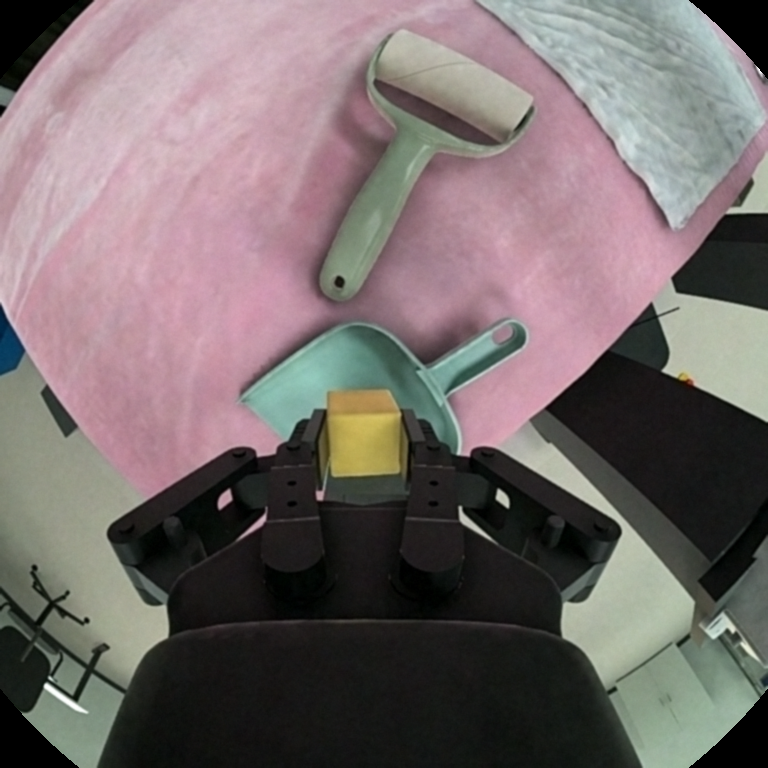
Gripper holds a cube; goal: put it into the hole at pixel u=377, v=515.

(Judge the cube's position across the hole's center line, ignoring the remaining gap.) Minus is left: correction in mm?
7 mm

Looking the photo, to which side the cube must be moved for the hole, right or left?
Right

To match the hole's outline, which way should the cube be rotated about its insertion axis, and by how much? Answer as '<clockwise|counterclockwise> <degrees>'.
clockwise 6

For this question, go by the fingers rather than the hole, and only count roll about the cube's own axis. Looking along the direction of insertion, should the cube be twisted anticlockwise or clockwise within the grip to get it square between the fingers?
clockwise

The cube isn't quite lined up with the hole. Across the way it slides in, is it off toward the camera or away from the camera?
away

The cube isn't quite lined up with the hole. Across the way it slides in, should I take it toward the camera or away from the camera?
toward

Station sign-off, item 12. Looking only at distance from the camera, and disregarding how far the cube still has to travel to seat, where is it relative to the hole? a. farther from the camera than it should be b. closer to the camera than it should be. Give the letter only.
a
